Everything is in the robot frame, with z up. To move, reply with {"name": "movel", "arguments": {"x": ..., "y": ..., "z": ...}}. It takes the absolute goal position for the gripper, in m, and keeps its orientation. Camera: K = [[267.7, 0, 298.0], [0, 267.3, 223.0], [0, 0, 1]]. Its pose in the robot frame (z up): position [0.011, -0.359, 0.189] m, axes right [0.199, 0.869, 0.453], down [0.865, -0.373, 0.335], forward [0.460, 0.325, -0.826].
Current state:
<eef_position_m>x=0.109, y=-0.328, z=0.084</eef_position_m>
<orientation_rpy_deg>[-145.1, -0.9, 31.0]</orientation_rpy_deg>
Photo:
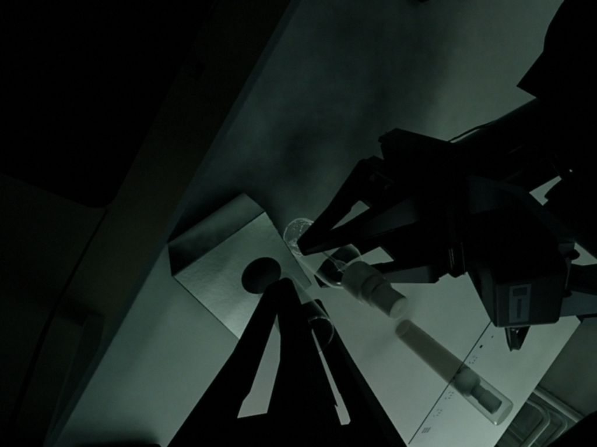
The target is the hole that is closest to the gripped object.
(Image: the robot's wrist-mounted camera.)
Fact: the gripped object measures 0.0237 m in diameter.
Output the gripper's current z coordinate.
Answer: 0.084 m

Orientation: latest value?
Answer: [-145.1, -0.9, 31.0]
